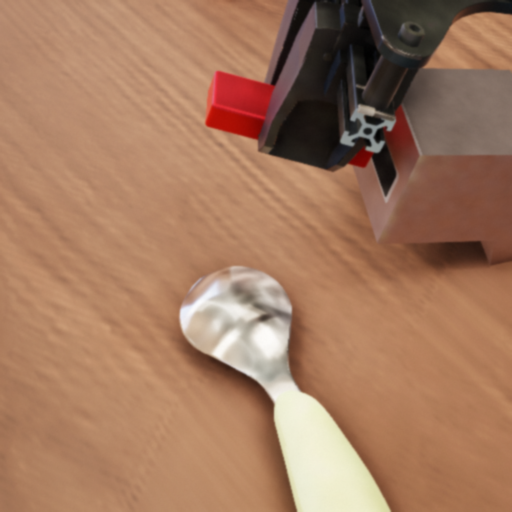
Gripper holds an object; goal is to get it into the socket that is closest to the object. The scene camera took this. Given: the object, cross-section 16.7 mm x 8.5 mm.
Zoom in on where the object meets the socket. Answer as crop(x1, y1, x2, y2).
crop(150, 30, 410, 290)
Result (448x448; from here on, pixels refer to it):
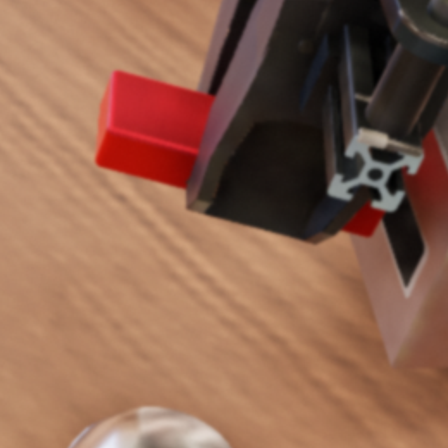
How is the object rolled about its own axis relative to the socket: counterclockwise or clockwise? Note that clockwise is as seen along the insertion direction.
Counterclockwise
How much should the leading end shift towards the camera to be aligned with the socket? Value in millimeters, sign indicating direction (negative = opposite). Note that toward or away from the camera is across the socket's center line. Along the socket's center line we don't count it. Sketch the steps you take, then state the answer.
Leading end at (379, 190), socket at (400, 226)
Gap along the axis ≈ 2.6 mm
Pushed straight in, it lands at (393, 190)
Its miss has a component of 7.6 px away from the camera
Scale that way ≈ 2.31 px/mm
Offset = 7.6 / 2.31 = 3.3 mm
So: 3.3
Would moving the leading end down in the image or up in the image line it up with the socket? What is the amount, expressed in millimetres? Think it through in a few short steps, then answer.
Leading end at (379, 190), socket at (400, 226)
Gap along the axis ≈ 2.6 mm
Pushed straight in, it lands at (393, 190)
Its miss has a component of 36.1 px up in the image
Scale that way ≈ 5.92 px/mm
Offset = 36.1 / 5.92 = 6.1 mm
So: 6.1 mm down
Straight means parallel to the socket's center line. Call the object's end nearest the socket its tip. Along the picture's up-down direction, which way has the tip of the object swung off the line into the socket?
Downward
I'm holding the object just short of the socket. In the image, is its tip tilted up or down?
Down
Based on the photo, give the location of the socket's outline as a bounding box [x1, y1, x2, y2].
[377, 163, 425, 290]
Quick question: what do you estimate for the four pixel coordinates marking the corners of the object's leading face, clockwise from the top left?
(386, 140), (391, 205), (371, 241), (367, 176)
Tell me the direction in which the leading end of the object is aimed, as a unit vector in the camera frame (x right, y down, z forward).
[0.95, 0.23, 0.21]
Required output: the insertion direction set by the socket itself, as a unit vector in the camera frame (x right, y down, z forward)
[0.96, -0.03, 0.27]
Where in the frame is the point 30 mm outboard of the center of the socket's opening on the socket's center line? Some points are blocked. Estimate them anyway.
(231, 227)
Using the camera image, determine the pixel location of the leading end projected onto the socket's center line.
(386, 226)
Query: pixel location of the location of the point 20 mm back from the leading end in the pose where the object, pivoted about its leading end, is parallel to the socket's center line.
(267, 190)
